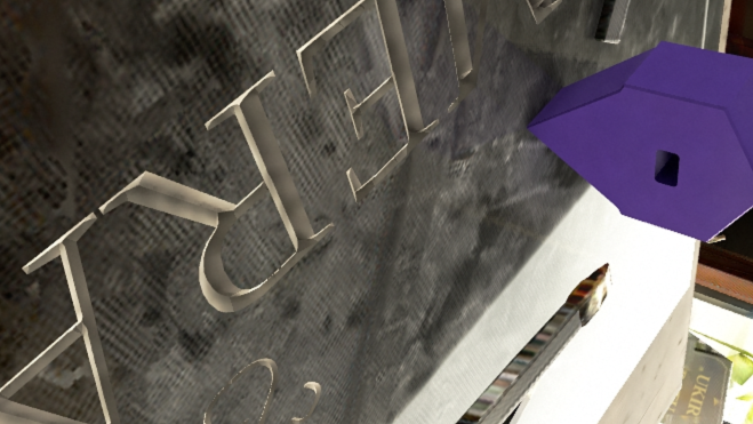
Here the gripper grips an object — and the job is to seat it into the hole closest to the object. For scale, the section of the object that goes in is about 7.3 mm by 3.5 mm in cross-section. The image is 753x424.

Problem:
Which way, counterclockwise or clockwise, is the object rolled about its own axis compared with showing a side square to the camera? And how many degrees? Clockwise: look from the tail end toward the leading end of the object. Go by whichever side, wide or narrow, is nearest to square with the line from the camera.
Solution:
Counterclockwise, 29°
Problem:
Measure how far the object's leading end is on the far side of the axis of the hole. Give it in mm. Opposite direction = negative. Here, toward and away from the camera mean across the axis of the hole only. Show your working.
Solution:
Leading end at x=609, y=273, hole at x=666, y=168
Gap along the axis ≈ 32.6 mm
Pushed straight in, it lands at x=687, y=168
Its miss has a component of 11.2 px toward the camera
Scale that way ≈ 3.6 px/mm
Offset = 11.2 / 3.6 = 3.1 mm
Final answer: -3.1
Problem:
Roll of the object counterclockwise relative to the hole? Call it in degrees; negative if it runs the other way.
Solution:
3
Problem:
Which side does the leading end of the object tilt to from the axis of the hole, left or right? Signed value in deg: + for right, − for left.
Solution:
4
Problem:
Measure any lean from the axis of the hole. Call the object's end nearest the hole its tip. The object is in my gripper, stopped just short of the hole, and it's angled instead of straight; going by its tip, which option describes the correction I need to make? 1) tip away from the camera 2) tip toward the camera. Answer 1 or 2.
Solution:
1
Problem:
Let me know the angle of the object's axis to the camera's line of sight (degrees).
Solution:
61°
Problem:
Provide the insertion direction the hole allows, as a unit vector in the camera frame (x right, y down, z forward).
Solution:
[0.60, -0.68, 0.41]
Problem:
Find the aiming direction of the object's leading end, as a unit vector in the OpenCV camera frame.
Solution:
[0.66, -0.69, 0.29]
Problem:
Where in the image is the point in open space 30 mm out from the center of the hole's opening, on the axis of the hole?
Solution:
x=595, y=262
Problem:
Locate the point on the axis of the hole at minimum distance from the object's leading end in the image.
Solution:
x=588, y=271
